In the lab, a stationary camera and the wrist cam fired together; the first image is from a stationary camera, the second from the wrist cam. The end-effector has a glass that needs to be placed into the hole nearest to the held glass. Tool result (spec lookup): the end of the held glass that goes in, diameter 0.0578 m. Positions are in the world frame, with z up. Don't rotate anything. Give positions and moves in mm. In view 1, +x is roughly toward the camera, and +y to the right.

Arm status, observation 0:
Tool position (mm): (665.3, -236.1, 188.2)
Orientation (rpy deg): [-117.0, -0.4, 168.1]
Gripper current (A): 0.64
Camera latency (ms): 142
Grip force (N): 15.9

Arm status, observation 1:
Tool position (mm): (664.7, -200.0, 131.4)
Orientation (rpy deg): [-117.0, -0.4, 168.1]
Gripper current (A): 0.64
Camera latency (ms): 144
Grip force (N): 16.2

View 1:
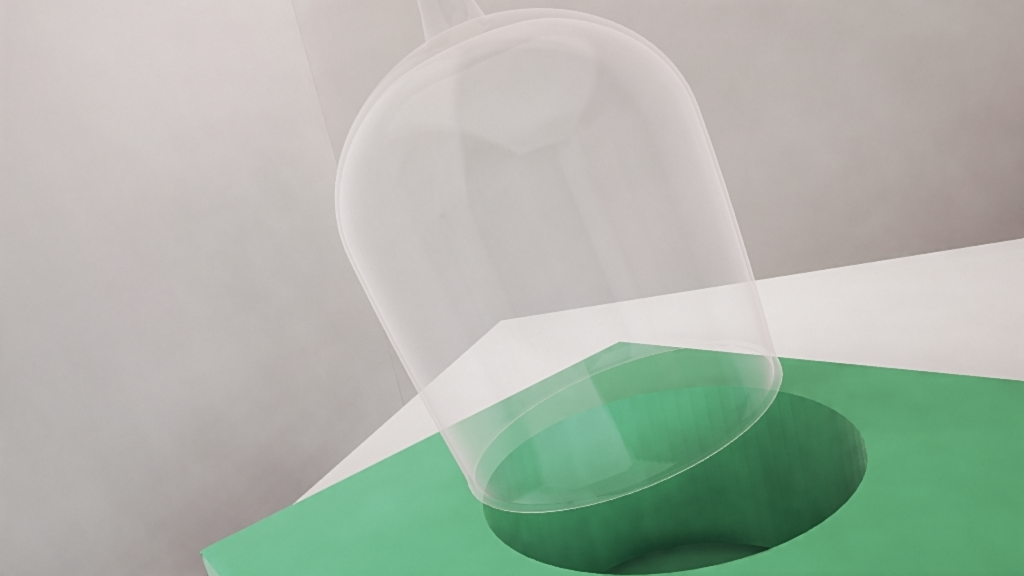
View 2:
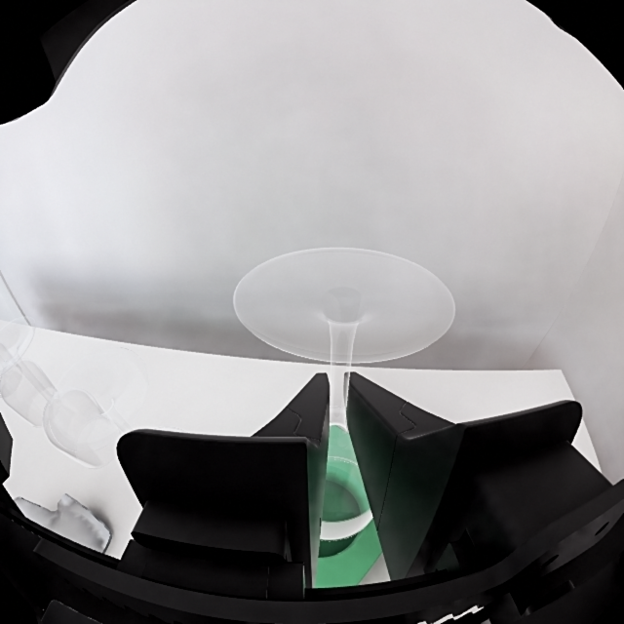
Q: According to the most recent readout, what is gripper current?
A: 0.64 A
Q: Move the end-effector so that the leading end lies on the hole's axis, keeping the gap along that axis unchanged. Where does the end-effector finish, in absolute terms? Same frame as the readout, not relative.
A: (672.0, -195.1, 131.4)
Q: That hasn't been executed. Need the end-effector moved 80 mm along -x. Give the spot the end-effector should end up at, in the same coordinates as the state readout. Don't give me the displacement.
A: (584.7, -200.0, 131.4)
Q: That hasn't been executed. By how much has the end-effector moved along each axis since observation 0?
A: (-0.6, 36.1, -56.8)
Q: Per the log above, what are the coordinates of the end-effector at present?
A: (664.7, -200.0, 131.4)
